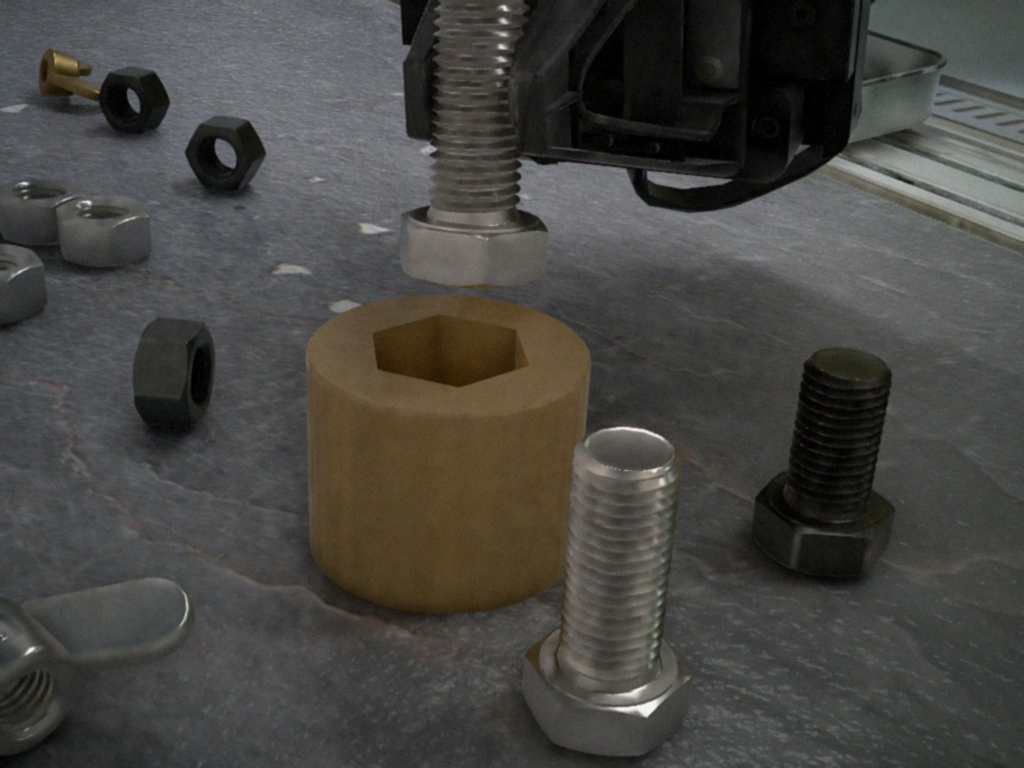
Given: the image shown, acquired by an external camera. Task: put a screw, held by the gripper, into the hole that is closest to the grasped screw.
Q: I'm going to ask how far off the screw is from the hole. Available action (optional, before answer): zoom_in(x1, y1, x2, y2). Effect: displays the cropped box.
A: zoom_in(170, 0, 780, 610)
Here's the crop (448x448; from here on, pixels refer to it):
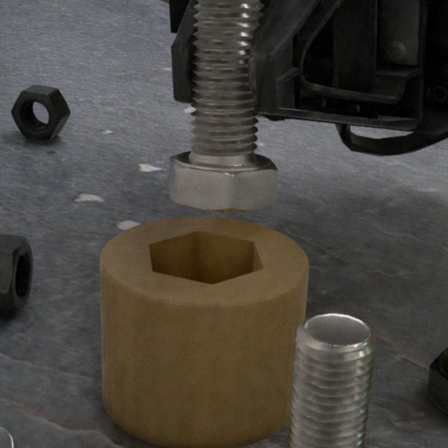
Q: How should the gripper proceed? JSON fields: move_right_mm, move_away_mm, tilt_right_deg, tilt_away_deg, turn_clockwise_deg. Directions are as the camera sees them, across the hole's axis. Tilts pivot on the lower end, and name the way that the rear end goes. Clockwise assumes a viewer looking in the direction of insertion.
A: {"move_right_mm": -3.4, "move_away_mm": 3.6, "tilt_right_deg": 0, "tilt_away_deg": -8, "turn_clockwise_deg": 0}
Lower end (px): (221, 200)
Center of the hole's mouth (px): (205, 256)
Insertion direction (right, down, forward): [-0.05, 0.89, 0.44]
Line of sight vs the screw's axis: 76°
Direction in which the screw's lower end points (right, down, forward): [-0.05, 0.95, 0.31]
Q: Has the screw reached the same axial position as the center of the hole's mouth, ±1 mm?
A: No
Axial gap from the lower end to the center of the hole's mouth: 16.6 mm
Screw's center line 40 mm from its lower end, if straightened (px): (227, 32)
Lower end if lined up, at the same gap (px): (207, 194)
